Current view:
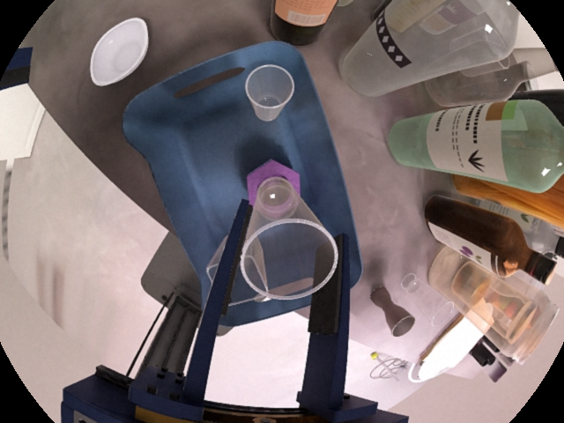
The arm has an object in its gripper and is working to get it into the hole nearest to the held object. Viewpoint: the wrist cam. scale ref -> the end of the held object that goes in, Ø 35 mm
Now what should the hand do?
Tilt the object's tail end 7 deg up in the image, pivoting on its leading end. Then slide it straight in.
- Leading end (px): (275,195)
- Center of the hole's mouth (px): (274,189)
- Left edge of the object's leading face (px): (256,195)
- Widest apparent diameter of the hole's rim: 34 px
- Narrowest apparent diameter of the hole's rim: 33 px
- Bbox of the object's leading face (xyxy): [256, 176, 294, 212]
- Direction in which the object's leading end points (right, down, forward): [-0.09, -0.37, 0.92]
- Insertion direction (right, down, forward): [-0.09, -0.25, 0.96]
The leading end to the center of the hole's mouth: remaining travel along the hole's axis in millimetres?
Unclear from nearly end-on: about 18 to 41 mm. A look from the side would settle it.
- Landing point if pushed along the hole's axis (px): (274,189)
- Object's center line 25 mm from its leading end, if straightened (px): (277,200)
